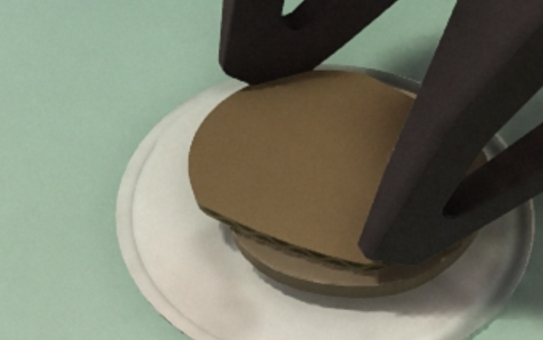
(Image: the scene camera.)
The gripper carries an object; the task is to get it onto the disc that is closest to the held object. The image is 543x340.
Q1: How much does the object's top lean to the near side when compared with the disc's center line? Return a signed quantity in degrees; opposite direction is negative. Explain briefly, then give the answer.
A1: If it were straight, the object would be seen about 43° from end-on
It's seen about 42° from end-on
Its top leans 43 - 42 = 1° to the near side, so its lower end points to the far side
Answer: 1
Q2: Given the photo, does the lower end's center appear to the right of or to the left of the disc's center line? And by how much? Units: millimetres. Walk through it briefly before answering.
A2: Lower end at [335, 168], disc at [358, 172]
Gap along the axis ≈ 1.5 mm
Pushed straight on, it lands at [335, 173]
Its miss has a component of 23.0 px left
Scale that way ≈ 5.02 px/mm
Offset = 23.0 / 5.02 = 4.6 mm
Answer: 4.6 mm left
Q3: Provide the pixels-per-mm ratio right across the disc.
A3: 5.0
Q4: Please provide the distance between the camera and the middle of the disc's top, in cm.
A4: 14.9 cm
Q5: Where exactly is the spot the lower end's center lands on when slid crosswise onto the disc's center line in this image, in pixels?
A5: [358, 167]
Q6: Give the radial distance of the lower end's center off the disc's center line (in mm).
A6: 4.6
